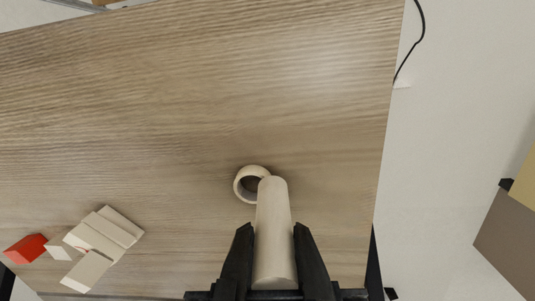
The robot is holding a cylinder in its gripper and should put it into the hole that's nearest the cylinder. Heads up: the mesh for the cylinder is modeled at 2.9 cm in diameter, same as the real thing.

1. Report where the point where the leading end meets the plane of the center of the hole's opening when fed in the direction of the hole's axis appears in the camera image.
(272, 185)
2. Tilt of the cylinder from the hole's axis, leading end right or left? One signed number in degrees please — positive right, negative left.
-6
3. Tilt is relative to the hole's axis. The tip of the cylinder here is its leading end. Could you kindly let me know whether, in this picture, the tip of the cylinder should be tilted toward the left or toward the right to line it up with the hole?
The tip should be tilted toward the right.
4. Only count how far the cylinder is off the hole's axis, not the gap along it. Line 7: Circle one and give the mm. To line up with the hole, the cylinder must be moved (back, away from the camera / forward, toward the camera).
Back, away from the camera, 10 mm
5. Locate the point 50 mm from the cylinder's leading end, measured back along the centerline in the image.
(273, 230)
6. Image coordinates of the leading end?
(272, 186)
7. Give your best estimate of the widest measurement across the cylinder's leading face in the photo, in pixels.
29 px
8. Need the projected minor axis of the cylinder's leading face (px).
22 px
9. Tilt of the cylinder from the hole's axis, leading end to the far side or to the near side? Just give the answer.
Near side
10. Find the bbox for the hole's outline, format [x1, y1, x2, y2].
[236, 175, 267, 201]
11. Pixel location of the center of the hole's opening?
(252, 188)
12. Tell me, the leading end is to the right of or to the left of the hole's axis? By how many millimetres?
Right, 20 mm
